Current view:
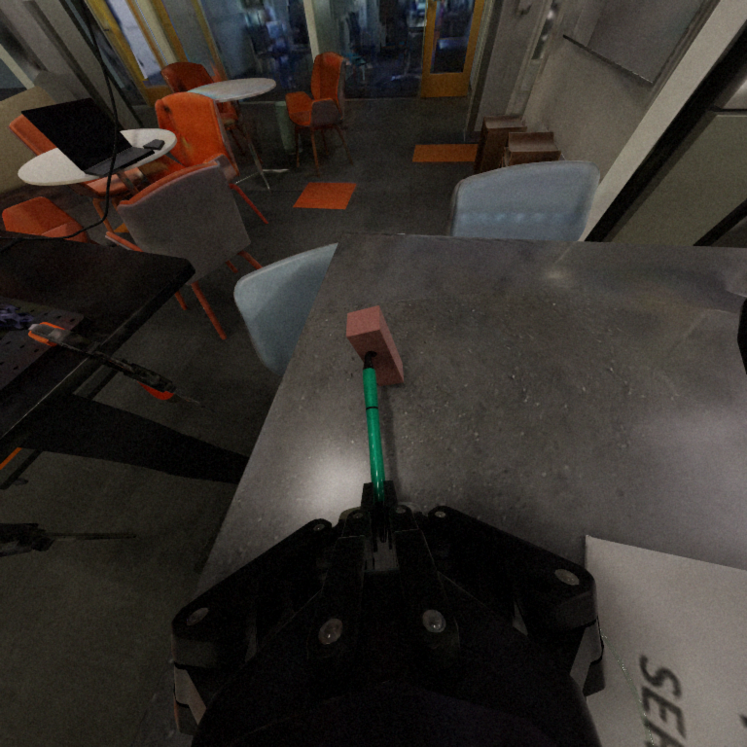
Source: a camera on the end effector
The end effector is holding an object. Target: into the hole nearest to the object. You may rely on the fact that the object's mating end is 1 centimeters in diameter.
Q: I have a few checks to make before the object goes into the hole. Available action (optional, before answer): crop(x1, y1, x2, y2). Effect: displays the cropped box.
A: crop(320, 320, 420, 420)
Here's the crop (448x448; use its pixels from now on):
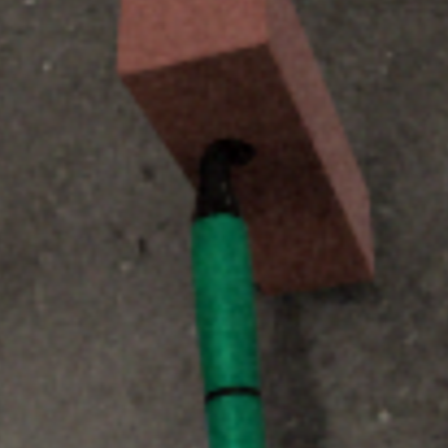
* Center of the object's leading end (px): x=212, y=158
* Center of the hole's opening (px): x=229, y=153
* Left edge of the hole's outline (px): x=204, y=153
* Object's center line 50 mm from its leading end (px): x=231, y=380
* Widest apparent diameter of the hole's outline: 51 px
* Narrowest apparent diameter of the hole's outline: 29 px
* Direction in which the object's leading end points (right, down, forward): [-0.08, -0.86, 0.50]
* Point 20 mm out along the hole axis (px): x=230, y=236
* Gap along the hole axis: 1 mm
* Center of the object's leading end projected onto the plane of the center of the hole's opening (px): x=212, y=155

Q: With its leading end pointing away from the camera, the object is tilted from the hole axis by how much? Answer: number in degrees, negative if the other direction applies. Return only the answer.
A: 0.0

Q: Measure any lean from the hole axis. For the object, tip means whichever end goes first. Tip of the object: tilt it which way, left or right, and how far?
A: 4.4° to the right

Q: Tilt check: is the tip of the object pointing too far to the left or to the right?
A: left
